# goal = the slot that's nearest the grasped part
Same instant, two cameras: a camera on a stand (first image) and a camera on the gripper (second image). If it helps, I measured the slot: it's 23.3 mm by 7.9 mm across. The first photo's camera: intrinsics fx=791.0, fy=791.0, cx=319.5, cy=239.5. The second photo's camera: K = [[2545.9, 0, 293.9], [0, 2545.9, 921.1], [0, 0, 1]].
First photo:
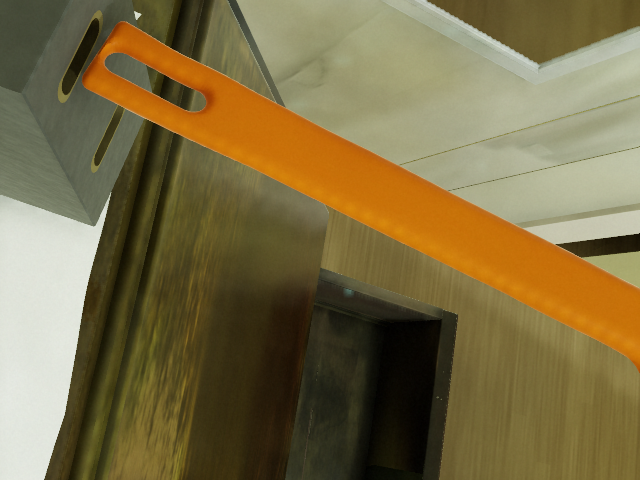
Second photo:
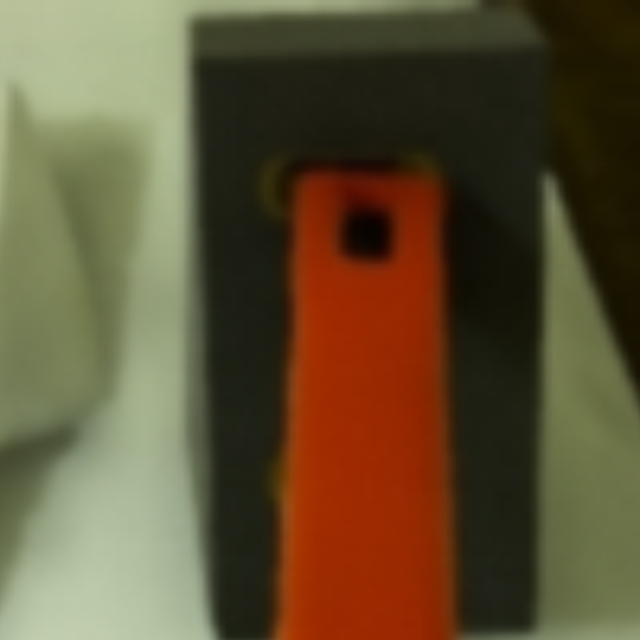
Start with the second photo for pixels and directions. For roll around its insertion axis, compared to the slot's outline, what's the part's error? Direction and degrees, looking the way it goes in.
Clockwise 3°
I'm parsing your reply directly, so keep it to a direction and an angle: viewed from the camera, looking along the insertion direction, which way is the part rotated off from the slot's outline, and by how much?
clockwise 3°
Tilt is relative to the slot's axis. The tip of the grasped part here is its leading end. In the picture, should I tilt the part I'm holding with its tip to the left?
Yes
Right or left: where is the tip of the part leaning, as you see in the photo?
right
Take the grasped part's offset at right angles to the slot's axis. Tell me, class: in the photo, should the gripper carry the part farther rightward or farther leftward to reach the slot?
It should carry it farther leftward.
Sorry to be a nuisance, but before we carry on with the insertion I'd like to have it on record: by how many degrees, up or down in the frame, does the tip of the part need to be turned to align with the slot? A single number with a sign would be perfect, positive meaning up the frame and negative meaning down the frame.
-10°
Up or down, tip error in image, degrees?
Up 10°
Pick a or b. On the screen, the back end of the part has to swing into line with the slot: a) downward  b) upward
b
